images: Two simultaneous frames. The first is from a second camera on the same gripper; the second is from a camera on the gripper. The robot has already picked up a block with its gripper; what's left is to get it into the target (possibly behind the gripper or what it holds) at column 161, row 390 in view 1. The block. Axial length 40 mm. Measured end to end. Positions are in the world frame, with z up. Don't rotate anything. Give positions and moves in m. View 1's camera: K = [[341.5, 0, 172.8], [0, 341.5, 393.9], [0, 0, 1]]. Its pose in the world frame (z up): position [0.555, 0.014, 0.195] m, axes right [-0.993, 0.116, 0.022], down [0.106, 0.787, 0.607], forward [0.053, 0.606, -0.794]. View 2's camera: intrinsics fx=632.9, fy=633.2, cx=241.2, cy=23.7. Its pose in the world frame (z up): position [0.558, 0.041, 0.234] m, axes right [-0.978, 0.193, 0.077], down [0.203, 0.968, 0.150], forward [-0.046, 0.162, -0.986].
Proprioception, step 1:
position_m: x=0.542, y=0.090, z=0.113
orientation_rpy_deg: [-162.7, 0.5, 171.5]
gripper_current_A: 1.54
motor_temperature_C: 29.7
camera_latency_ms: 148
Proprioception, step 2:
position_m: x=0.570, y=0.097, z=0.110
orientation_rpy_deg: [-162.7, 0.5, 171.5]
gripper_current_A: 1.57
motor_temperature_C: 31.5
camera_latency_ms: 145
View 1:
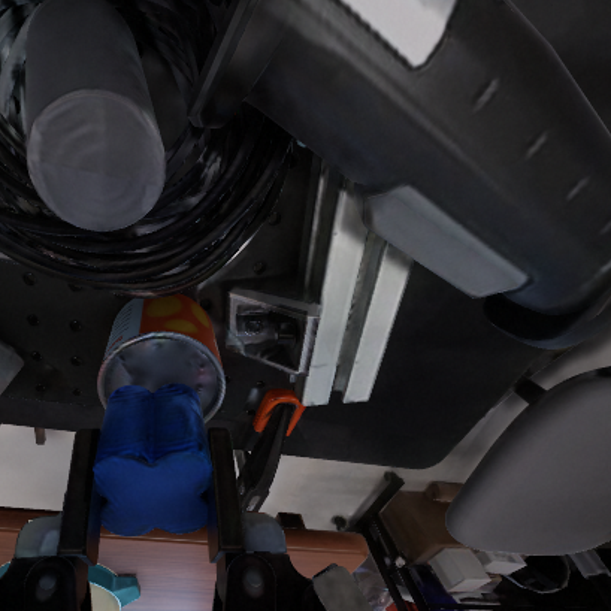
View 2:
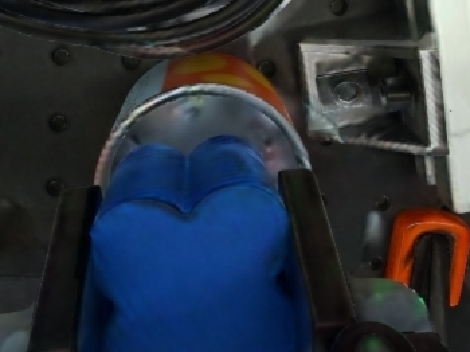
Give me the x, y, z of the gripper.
x=0.570, y=0.097, z=0.110
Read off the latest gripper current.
1.57 A
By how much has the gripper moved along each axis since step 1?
x=0.028, y=0.007, z=-0.003
